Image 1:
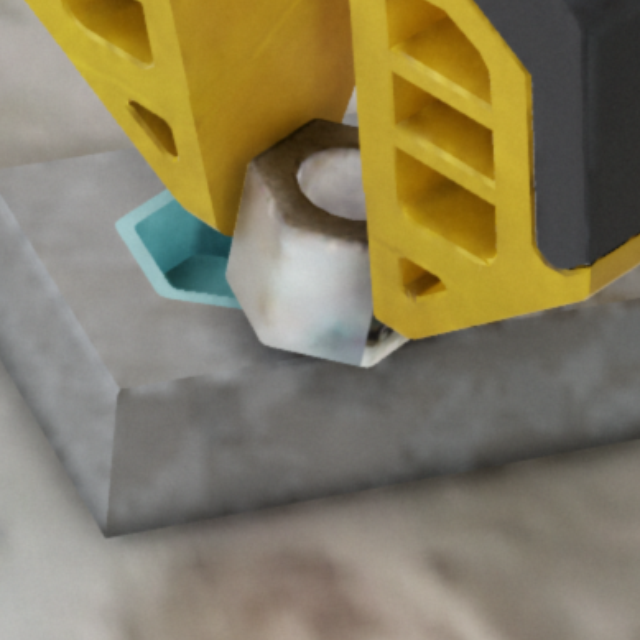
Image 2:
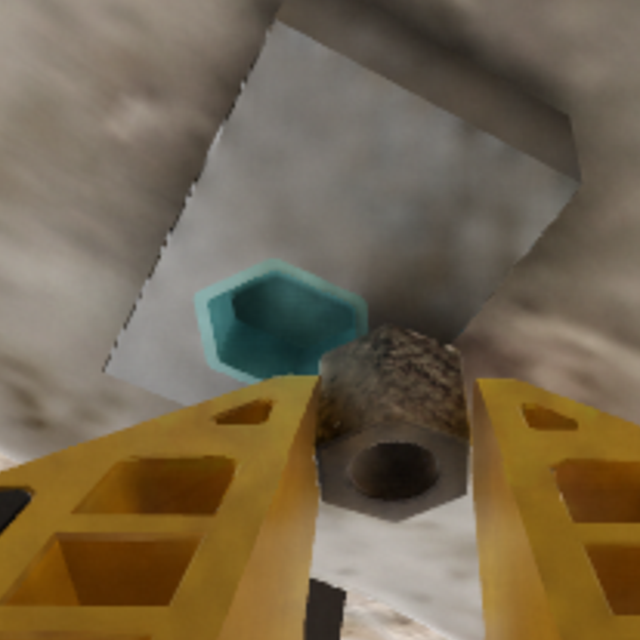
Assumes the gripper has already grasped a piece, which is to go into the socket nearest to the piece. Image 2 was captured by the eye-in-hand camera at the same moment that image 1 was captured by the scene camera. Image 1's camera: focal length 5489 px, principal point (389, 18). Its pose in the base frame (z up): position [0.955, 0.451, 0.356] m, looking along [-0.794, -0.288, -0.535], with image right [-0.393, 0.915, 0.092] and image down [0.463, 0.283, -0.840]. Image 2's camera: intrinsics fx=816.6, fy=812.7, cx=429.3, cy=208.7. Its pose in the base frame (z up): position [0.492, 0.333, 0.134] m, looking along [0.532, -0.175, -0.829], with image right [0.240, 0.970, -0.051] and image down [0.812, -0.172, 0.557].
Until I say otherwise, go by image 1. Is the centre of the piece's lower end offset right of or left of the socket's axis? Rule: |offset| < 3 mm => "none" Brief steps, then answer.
Leading end at (328, 298), socket at (242, 242)
Gap along the axis ≈ 2.9 mm
Pushed straight in, it lands at (326, 323)
Its miss has a component of 91.6 px right
Scale that way ≈ 10.62 px/mm
Offset = 91.6 / 10.62 = 8.6 mm
So: right

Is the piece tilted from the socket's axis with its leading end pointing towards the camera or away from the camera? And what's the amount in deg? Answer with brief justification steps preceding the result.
Leading end at (328, 298)
10 mm back along its center line: (346, 216)
If it were straight, that would be at (338, 210)
The difference has a component of 4.5 px towards the camera
At about 6.15 px/mm, that's 4.5 / 6.15 = 0.7 mm
Its back end leans asin(0.7 / 10) = 4° that way, so its leading end points away from the camera
So: away, 4°

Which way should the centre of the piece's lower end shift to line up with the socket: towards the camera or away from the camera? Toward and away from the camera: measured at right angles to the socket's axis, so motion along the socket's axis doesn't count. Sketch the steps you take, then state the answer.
Image 1: leading end at (328, 298), socket at (242, 242)
Image 2: leading end at (391, 381), socket at (284, 334)
Let g be the gap along the axis, d the offset away from image 1's camera, and s the offset to the right in image 1
s ≈ 8.6 mm
In image 1 it looks -4.4 mm out along the axis: 0.82 g + 0.57 d - 0.01 s = -4.4
In image 2 it looks 2.3 mm out along the axis: 0.7 g - 0.44 d - 0.56 s = 2.3
Solving: g = 2.8 mm, d = -11.7 mm
So: away

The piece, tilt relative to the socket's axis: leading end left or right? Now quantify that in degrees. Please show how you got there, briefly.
Leading end at (328, 298)
10 mm back along its center line: (346, 216)
If it were straight, that would be at (338, 210)
The difference has a component of 9.3 px right
At about 10.87 px/mm, that's 9.3 / 10.87 = 0.9 mm
Its back end leans asin(0.9 / 10) = 5° that way, so its leading end points left
So: left, 5°
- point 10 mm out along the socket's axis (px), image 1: (250, 155)
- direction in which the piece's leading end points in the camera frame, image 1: [-0.17, 0.79, 0.59]
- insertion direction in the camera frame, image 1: [-0.09, 0.84, 0.53]
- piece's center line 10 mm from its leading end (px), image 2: (393, 444)
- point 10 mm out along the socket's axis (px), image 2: (267, 392)
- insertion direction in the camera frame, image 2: [0.05, -0.56, 0.83]
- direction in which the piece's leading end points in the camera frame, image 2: [-0.06, -0.57, 0.82]
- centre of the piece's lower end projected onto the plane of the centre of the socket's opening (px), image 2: (393, 365)

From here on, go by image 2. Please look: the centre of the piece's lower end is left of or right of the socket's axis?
right
